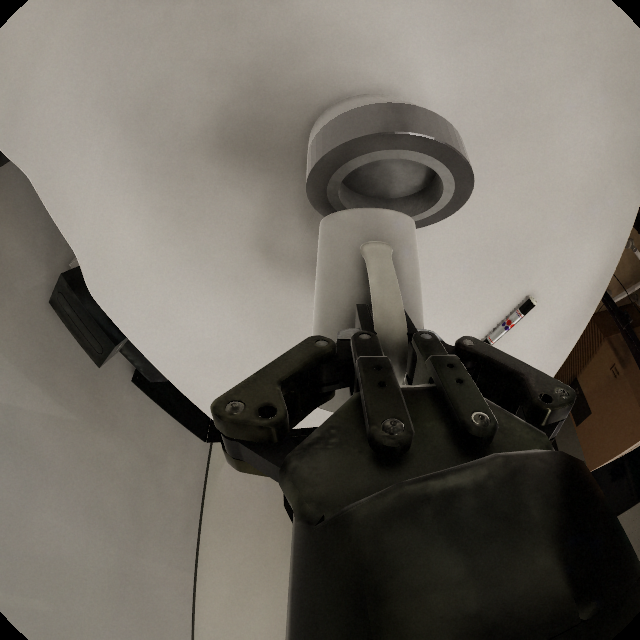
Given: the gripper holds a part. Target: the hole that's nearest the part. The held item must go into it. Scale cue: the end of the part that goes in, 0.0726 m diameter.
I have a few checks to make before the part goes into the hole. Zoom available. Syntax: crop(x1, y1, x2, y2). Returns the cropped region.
crop(230, 80, 490, 340)
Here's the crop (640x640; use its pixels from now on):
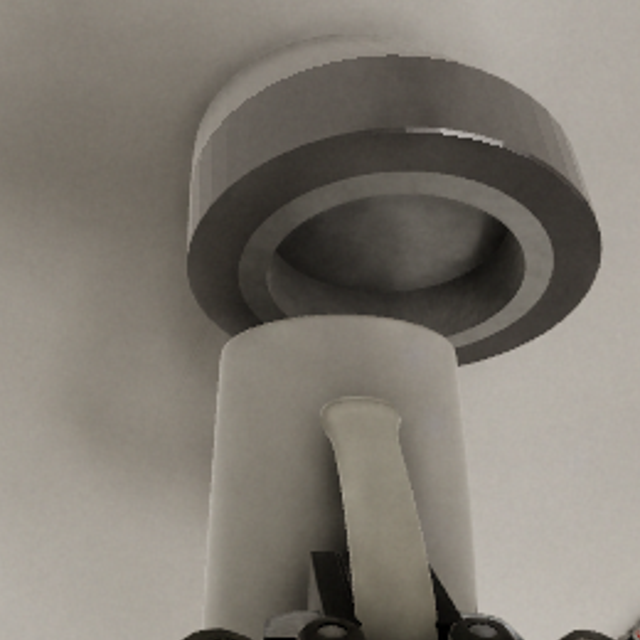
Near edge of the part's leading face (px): (327, 313)
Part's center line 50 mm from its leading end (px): (340, 520)
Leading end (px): (338, 354)
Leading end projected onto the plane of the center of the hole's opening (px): (336, 321)
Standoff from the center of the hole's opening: 12.1 mm
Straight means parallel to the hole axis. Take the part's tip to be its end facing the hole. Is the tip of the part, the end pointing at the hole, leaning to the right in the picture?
Yes
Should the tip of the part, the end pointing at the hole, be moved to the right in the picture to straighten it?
No
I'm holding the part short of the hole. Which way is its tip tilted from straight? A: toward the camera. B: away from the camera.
A
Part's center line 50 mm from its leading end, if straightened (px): (345, 512)
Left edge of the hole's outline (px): (268, 289)
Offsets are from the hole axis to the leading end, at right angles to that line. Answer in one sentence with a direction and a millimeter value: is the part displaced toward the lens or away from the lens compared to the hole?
It is displaced 20.0 mm away from the lens.
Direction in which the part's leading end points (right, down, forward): [0.01, -1.00, -0.01]
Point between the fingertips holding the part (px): (364, 591)
